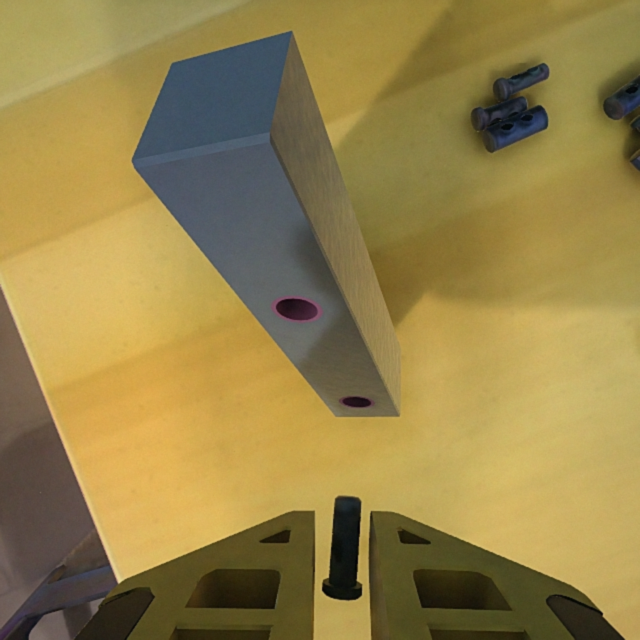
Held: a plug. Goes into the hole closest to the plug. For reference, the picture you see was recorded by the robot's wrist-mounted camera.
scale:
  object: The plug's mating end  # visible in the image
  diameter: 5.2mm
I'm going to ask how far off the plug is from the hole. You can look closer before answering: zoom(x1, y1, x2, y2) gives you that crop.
zoom(190, 300, 530, 640)
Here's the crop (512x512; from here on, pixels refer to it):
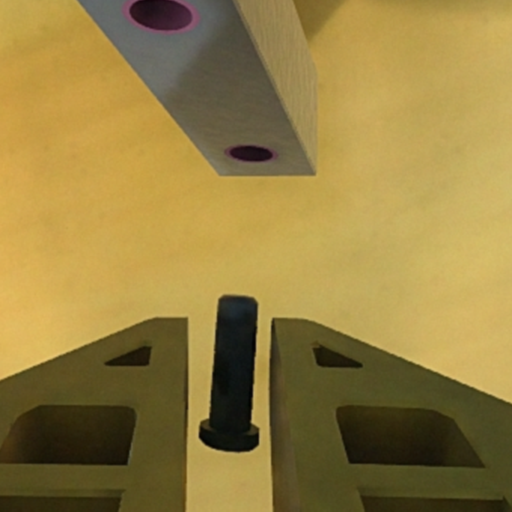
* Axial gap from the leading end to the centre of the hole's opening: 20.5 mm
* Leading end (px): (238, 296)
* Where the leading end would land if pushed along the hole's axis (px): (248, 143)
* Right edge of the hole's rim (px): (273, 155)
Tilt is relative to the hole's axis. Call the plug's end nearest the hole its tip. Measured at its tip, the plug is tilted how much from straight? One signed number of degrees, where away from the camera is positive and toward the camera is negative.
-14°
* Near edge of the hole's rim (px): (251, 146)
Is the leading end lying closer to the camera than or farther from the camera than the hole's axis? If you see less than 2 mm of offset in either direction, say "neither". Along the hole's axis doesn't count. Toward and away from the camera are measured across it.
Closer
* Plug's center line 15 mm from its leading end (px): (229, 427)
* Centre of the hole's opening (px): (251, 154)
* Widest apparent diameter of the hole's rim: 44 px
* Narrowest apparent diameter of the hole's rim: 15 px
